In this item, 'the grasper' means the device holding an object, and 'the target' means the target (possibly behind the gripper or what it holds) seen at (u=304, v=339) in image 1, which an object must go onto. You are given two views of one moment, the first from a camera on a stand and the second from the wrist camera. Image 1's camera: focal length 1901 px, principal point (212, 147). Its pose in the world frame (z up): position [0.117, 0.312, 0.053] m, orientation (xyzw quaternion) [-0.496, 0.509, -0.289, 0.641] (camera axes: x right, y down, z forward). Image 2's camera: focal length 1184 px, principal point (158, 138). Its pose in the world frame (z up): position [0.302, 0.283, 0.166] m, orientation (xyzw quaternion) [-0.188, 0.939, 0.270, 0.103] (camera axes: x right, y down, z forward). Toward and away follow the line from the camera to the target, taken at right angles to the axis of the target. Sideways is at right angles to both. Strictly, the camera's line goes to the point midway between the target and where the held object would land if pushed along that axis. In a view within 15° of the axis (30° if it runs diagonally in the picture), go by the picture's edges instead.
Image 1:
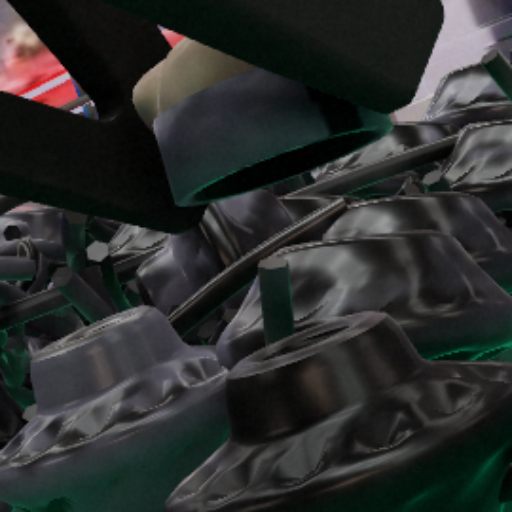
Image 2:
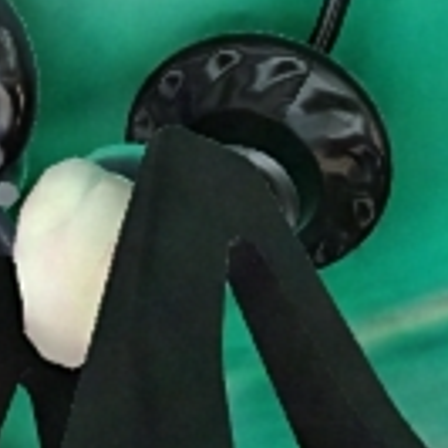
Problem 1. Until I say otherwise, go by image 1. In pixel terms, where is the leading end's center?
(285, 166)
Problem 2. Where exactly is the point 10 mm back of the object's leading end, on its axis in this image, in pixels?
(253, 80)
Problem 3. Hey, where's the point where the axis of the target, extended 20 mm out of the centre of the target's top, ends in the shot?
(233, 160)
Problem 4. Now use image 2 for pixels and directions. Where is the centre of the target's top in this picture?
(235, 203)
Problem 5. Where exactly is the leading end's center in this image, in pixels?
(147, 232)
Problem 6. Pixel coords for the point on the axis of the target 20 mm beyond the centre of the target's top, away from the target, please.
(197, 284)
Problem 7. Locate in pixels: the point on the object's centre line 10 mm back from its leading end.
(110, 271)
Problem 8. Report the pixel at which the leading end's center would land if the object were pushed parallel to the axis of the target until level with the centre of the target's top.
(185, 166)
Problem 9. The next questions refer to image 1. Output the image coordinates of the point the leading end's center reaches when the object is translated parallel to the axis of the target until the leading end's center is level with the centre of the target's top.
(343, 315)
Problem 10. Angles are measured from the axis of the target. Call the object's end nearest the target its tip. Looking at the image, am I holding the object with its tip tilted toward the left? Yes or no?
Yes
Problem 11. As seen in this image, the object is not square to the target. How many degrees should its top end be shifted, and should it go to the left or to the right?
2 degrees, to the left
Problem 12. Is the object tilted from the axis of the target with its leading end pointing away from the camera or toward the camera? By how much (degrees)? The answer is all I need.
9 degrees toward
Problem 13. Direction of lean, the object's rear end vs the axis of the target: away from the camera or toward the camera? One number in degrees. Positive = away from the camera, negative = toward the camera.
9
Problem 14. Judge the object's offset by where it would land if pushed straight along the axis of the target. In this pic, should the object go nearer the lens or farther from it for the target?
Nearer
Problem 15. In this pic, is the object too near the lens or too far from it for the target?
Too far
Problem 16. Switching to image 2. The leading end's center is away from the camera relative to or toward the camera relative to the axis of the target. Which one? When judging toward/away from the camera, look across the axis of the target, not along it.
toward
